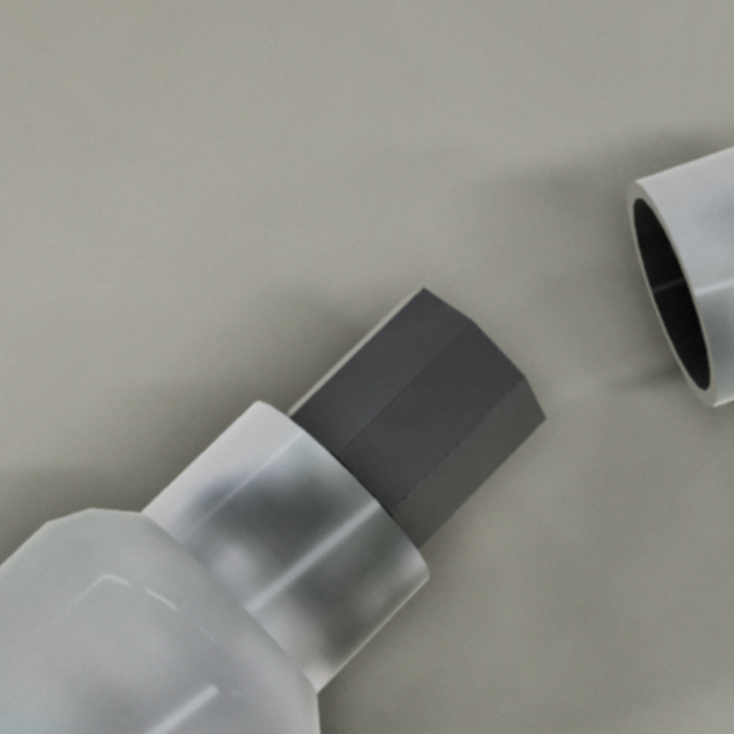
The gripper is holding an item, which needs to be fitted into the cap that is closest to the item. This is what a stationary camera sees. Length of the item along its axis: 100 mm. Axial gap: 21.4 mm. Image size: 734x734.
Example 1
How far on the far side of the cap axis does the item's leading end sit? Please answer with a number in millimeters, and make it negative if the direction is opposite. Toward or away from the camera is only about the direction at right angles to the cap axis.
1
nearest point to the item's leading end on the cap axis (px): (477, 361)
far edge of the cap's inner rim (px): (654, 299)
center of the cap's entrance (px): (670, 294)
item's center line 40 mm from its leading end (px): (196, 634)

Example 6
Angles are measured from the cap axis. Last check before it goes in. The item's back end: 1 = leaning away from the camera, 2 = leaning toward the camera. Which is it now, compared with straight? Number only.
2
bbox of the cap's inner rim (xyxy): [633, 198, 710, 389]
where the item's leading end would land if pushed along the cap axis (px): (667, 289)
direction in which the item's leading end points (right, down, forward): [0.69, -0.67, 0.26]
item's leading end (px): (475, 356)
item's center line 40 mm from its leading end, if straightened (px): (108, 484)

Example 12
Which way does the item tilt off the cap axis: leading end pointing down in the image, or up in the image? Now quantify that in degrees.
up, 25°

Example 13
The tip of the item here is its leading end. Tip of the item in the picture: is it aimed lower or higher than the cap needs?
higher
